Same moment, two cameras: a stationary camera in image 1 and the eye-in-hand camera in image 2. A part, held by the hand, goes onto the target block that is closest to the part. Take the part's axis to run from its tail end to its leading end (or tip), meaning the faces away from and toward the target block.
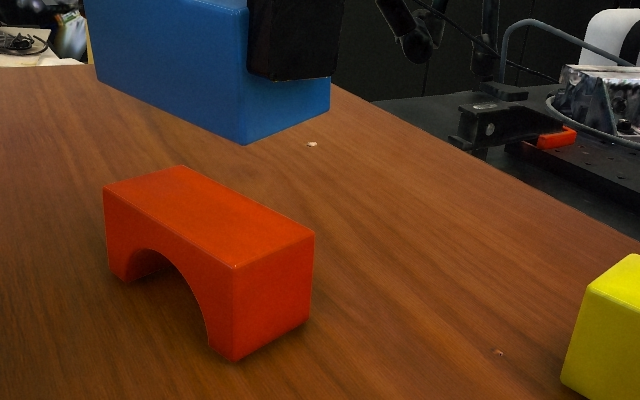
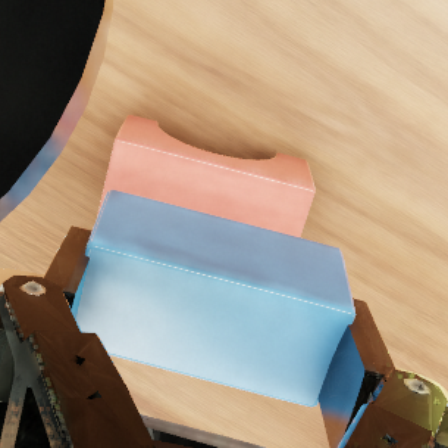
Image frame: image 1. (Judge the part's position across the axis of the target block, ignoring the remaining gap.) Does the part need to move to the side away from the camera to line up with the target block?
Yes
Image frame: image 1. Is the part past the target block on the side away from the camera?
No
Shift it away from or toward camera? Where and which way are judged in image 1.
Away
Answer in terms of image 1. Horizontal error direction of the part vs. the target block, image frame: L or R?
R
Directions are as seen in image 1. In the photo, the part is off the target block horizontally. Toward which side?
The right side
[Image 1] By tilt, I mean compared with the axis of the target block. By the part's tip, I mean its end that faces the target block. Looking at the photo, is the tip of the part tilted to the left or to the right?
To the right.
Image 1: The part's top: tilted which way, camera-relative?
Toward the camera.
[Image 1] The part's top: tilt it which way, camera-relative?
Away from the camera.
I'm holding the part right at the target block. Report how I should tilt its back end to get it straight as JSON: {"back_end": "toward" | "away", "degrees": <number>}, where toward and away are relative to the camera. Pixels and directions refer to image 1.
{"back_end": "away", "degrees": 4.8}
